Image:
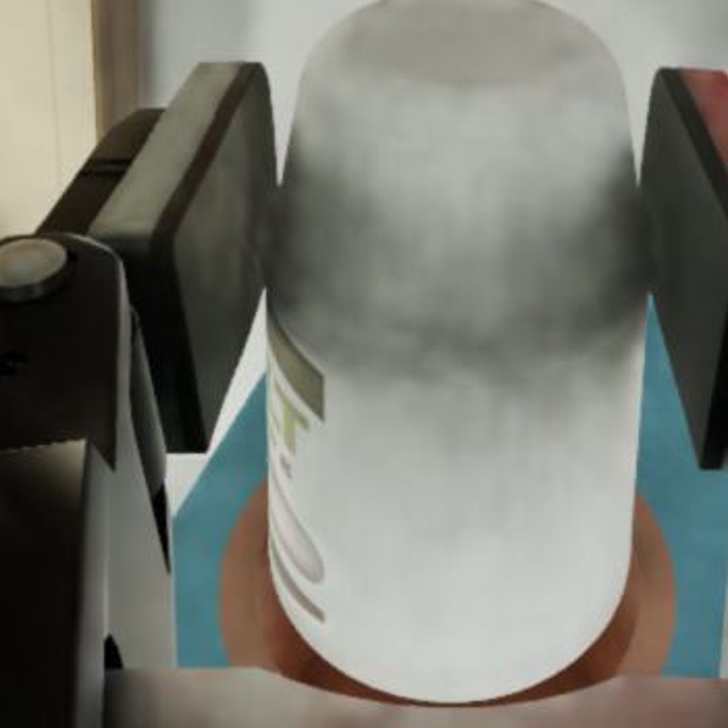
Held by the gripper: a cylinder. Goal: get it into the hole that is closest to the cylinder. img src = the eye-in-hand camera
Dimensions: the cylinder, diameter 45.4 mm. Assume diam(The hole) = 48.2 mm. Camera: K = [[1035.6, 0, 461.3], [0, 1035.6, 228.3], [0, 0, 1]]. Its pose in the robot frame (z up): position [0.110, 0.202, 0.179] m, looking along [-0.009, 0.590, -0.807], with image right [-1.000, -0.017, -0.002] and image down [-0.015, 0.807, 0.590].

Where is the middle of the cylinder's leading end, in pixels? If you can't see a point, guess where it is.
(450,533)
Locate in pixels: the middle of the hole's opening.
(448,565)
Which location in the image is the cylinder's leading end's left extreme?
(272,530)
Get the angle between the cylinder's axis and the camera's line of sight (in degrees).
37 deg
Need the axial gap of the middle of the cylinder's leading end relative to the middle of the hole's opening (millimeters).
2 mm
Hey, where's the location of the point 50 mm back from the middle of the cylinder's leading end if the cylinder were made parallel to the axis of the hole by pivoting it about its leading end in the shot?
(455,214)
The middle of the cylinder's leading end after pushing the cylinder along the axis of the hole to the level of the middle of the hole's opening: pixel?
(449,544)
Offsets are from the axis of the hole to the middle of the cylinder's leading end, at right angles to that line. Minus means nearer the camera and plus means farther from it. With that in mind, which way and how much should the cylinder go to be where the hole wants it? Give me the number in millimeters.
-3 mm
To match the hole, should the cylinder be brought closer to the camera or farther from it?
Closer
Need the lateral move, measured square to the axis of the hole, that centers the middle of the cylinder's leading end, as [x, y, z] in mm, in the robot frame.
[0.2, 0.0, 3.3]
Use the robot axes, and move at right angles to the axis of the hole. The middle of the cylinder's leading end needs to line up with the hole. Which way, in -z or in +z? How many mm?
+z, 3 mm
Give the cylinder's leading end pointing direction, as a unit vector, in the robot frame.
[0.01, 1.00, -0.01]
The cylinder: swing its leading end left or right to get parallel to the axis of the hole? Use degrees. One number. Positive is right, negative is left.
0
